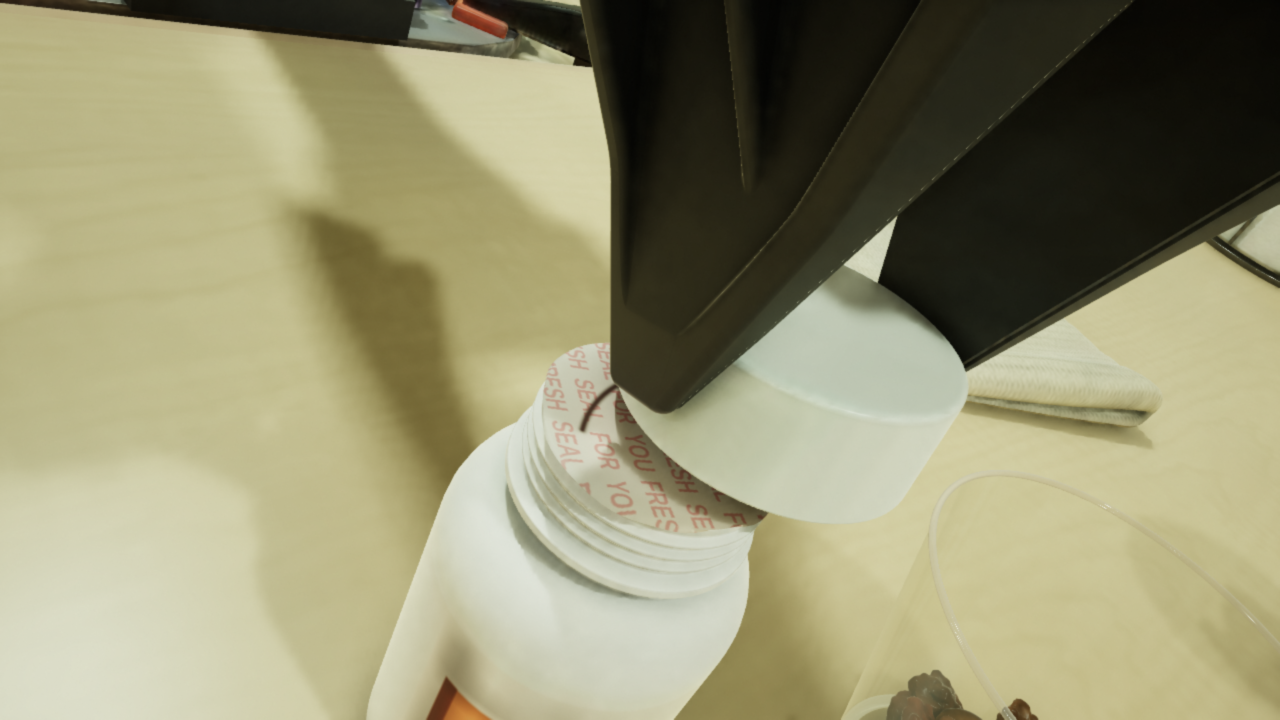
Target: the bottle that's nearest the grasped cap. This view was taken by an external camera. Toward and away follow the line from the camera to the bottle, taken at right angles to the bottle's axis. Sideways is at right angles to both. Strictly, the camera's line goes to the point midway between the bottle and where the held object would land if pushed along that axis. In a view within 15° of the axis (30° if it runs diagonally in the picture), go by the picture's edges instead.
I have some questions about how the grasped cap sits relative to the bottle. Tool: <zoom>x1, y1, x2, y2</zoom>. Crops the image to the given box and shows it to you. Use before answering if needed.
<zoom>240, 20, 940, 720</zoom>
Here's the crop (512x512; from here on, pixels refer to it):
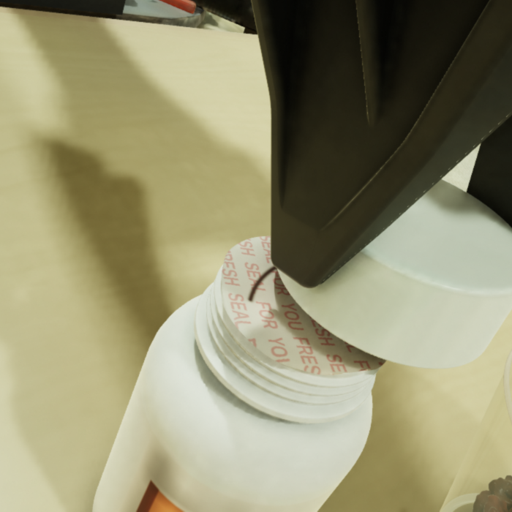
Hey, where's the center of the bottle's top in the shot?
[313, 299]
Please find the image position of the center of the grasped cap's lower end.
[383, 285]
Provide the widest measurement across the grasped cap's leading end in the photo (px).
232 px
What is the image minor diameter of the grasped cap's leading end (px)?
119 px
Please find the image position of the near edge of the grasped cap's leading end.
[351, 346]
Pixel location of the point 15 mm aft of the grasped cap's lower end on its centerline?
[415, 222]
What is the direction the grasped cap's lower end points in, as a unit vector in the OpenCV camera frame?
[-0.31, 0.80, 0.52]
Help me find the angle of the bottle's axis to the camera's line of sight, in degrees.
53 degrees
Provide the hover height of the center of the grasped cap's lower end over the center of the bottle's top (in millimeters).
5.5 mm
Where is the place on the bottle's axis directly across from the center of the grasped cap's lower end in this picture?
[324, 278]
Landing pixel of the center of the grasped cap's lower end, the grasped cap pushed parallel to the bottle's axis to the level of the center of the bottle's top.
[370, 304]
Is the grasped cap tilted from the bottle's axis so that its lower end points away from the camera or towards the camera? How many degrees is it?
towards, 2 degrees
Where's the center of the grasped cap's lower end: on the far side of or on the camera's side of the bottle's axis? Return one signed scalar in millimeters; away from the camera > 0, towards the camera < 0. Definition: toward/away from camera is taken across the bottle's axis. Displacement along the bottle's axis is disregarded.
+8.4
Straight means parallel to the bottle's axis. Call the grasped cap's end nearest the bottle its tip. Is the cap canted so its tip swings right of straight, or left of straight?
Right
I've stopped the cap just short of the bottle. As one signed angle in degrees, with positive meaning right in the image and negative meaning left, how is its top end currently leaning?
-5°
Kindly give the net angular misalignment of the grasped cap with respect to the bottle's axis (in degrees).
5 degrees
